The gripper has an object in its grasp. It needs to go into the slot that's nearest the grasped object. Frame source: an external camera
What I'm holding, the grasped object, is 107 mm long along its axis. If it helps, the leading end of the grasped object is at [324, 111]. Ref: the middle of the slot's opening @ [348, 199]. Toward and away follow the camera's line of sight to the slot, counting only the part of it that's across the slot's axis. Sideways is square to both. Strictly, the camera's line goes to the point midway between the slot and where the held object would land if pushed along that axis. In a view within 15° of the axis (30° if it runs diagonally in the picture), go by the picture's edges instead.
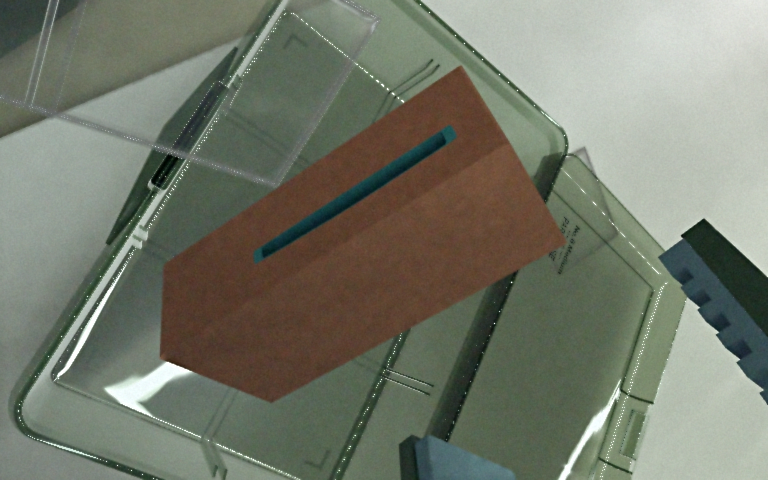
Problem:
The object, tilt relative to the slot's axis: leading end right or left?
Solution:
Right

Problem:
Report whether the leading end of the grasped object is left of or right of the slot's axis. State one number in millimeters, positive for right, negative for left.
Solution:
10.4

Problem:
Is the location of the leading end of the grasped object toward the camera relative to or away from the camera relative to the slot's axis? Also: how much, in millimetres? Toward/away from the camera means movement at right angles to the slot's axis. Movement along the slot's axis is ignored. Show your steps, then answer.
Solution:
Leading end at [324, 111], slot at [348, 199]
Gap along the axis ≈ 14.3 mm
Pushed straight in, it lands at [357, 148]
Its miss has a component of 29.4 px away from the camera
Scale that way ≈ 2.56 px/mm
Offset = 29.4 / 2.56 = 11.5 mm
So: 11.5 mm away

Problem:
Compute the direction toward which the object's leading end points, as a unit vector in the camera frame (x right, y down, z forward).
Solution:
[0.81, 0.22, 0.55]

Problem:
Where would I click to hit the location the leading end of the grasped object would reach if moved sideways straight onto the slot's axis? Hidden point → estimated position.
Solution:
[312, 164]

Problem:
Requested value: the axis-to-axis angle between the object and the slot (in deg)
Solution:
24
